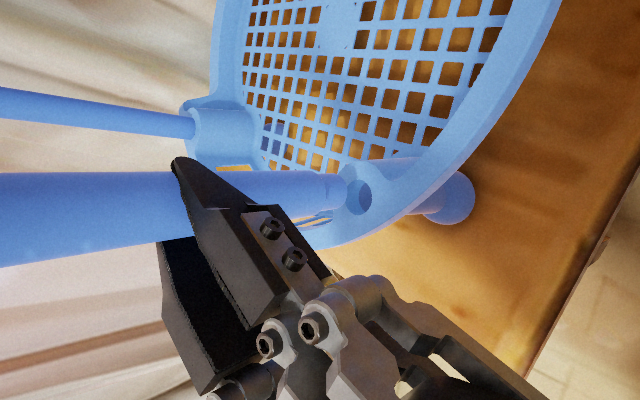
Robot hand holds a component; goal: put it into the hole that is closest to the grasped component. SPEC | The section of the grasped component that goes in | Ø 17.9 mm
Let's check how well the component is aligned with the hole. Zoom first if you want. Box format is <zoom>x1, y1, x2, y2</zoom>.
<zoom>230, 90, 430, 290</zoom>
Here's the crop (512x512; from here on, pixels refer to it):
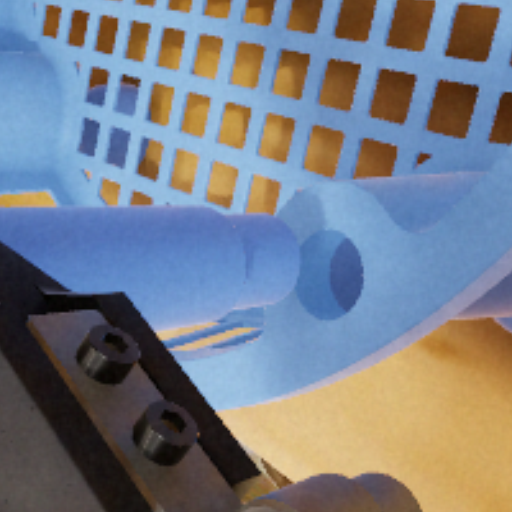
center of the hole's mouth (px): [326, 274]
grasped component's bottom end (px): [265, 258]
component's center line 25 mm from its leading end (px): [181, 266]
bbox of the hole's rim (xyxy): [293, 229, 363, 319]
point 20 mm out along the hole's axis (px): [260, 275]
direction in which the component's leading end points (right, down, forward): [0.62, -0.07, 0.78]
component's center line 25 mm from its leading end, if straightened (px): [168, 257]
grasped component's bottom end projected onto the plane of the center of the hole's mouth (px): [319, 259]
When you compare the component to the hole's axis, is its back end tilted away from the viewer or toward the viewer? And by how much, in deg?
7 deg toward
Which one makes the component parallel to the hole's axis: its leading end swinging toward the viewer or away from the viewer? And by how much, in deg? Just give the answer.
7 deg toward
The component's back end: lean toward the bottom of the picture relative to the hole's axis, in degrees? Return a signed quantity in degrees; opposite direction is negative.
+4
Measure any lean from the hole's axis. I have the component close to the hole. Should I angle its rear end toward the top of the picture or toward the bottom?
Top
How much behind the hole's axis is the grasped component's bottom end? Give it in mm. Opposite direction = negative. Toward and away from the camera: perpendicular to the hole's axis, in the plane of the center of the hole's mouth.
+2
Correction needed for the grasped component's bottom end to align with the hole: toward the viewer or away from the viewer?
toward
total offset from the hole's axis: 4 mm
